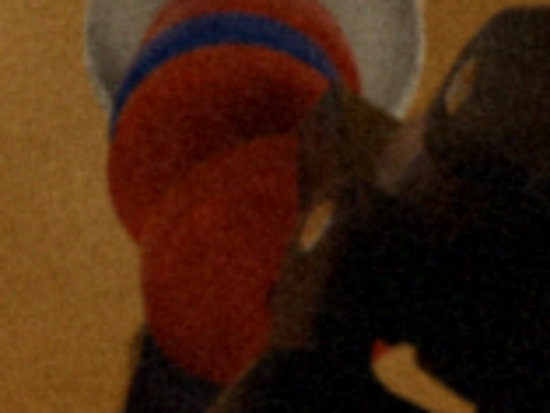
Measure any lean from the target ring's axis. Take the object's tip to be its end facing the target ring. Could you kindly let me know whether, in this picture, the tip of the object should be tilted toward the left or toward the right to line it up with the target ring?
The tip should be tilted toward the right.
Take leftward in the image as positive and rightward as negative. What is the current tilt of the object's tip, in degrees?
12°
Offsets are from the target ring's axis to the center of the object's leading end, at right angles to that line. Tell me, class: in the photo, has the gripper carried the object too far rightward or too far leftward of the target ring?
It has carried it too far rightward.
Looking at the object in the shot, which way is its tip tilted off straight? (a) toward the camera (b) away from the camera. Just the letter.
a
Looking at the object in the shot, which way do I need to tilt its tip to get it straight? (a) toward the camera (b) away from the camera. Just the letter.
b
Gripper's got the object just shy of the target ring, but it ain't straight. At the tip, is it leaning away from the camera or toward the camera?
Toward
